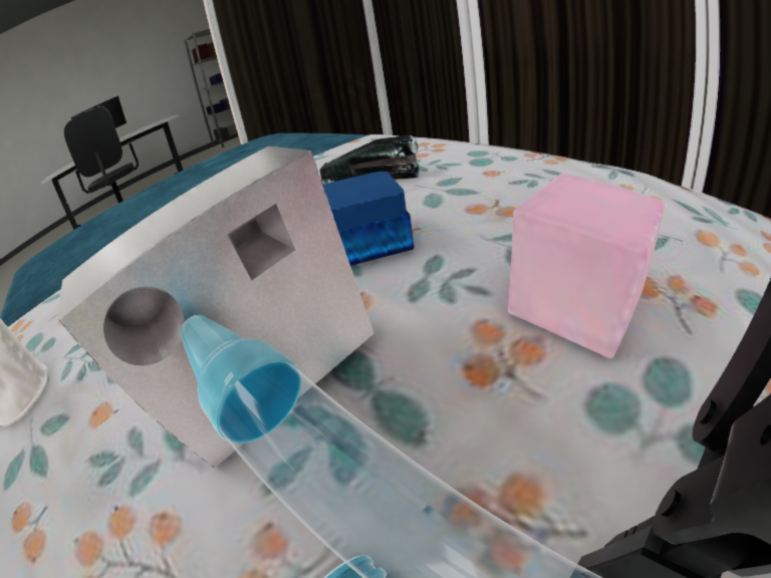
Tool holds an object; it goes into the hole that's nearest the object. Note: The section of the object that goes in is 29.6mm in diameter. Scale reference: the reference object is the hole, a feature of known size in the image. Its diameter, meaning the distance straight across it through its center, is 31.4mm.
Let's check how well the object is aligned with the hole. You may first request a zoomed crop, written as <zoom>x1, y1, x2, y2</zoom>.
<zoom>70, 210, 420, 560</zoom>
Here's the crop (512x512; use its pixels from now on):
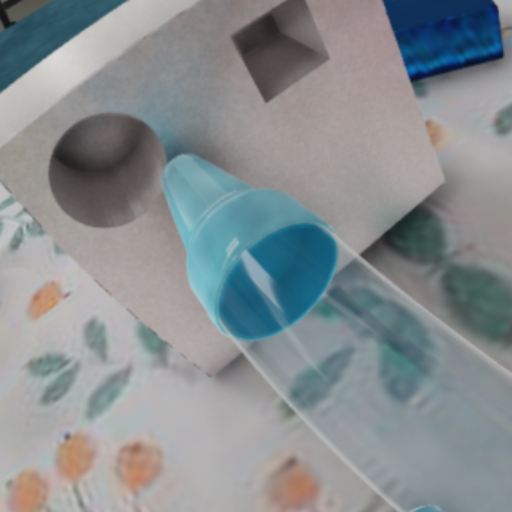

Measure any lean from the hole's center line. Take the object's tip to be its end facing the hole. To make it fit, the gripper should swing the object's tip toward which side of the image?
Right

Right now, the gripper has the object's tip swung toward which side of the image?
Left

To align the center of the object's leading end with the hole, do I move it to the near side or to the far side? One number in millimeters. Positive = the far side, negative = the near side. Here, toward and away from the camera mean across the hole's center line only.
-8.2

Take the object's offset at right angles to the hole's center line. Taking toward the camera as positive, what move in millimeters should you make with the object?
8.2 mm

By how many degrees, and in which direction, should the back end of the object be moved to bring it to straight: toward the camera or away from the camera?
7°, toward the camera

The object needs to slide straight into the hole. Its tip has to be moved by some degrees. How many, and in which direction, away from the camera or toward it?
7 degrees, away from the camera.

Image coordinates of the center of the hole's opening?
(108, 172)

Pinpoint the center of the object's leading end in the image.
(181, 173)

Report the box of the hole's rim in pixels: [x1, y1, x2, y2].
[49, 112, 167, 227]

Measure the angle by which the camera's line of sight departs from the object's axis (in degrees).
40°

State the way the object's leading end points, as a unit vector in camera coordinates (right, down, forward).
[-0.75, -0.41, 0.51]

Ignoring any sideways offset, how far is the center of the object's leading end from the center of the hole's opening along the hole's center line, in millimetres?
3.7 mm

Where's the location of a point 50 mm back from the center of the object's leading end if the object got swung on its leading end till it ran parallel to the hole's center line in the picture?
(264, 291)

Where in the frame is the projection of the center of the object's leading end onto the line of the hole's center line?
(111, 179)

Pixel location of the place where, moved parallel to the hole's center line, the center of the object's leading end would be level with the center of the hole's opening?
(177, 167)

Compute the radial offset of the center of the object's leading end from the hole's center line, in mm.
18.7 mm
